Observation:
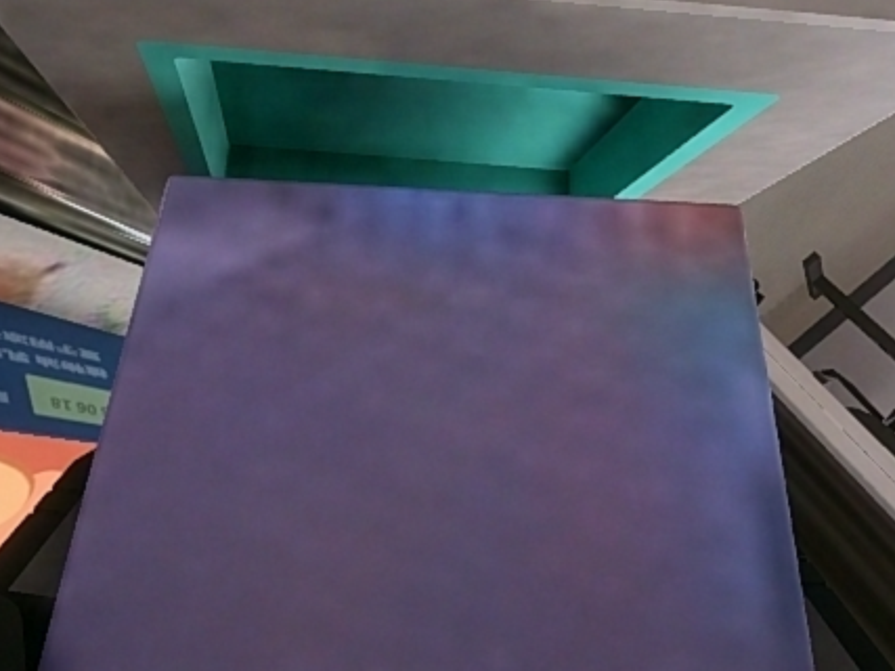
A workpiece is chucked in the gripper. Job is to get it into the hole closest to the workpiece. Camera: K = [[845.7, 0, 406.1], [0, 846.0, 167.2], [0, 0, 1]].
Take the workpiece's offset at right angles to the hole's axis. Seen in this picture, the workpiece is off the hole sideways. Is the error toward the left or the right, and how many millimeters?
Toward the right, 2.8 mm

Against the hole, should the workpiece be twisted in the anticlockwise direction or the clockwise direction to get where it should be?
clockwise

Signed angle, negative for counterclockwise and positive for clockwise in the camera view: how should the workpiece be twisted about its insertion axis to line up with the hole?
5°

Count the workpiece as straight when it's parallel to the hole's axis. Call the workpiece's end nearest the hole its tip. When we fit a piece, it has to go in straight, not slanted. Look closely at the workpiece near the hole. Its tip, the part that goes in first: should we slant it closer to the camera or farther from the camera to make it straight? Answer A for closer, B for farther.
A

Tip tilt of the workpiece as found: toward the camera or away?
As found, the tip is tilted 14° away from the camera.

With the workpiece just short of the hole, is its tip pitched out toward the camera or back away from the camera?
Back away from the camera
